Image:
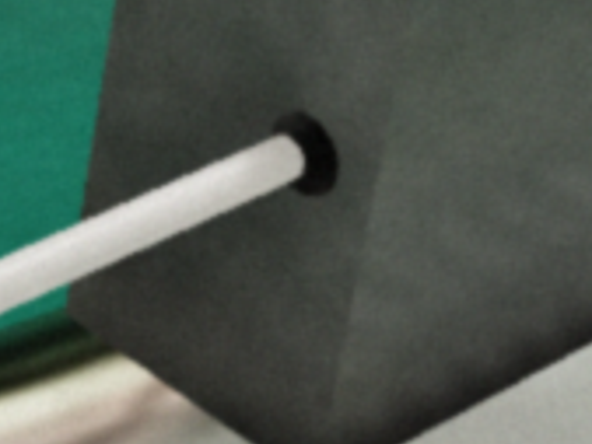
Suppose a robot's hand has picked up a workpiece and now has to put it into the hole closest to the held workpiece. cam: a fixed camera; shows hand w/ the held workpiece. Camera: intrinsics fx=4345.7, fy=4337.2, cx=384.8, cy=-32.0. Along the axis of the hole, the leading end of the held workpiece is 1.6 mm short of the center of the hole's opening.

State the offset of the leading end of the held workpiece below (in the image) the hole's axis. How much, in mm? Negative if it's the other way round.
0
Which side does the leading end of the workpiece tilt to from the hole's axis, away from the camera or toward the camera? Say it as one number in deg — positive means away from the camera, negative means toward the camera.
-3
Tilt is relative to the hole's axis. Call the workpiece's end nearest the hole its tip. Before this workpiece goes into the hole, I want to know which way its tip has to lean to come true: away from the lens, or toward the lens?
Away from the lens
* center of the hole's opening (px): x=304, y=154
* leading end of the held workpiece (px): x=291, y=155
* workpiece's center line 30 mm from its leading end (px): x=69, y=254
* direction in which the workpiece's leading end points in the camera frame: [0.70, -0.29, 0.65]
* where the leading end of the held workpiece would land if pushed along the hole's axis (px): x=302, y=150
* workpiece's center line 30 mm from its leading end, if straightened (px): x=80, y=251
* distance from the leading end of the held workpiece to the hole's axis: 0 mm
